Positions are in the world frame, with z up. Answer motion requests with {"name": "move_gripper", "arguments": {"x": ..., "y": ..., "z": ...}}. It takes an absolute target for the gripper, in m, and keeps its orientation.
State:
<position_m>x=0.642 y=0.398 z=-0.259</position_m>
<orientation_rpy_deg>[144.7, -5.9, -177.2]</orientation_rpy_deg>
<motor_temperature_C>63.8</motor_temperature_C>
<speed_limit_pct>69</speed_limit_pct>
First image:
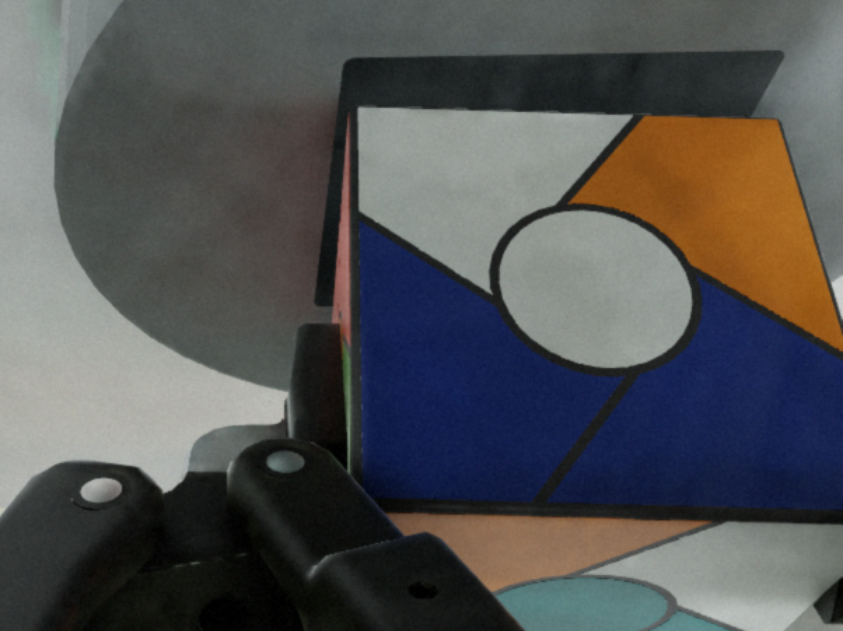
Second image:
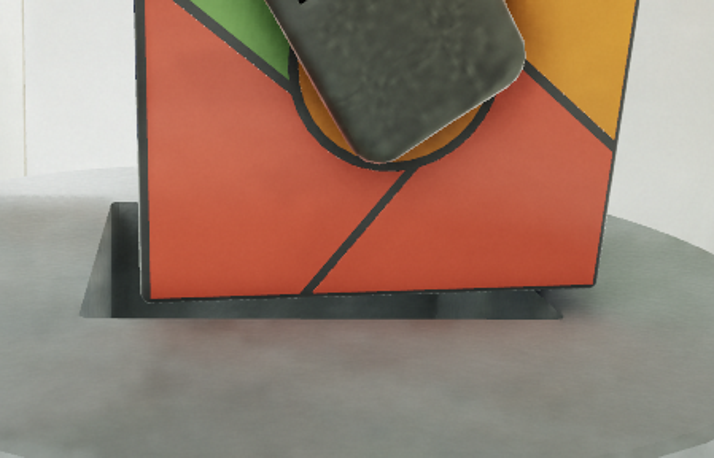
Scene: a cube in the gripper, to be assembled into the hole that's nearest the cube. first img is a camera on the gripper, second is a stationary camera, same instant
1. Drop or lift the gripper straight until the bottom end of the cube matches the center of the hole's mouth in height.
{"name": "move_gripper", "arguments": {"x": 0.642, "y": 0.398, "z": -0.264}}
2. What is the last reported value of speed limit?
69%
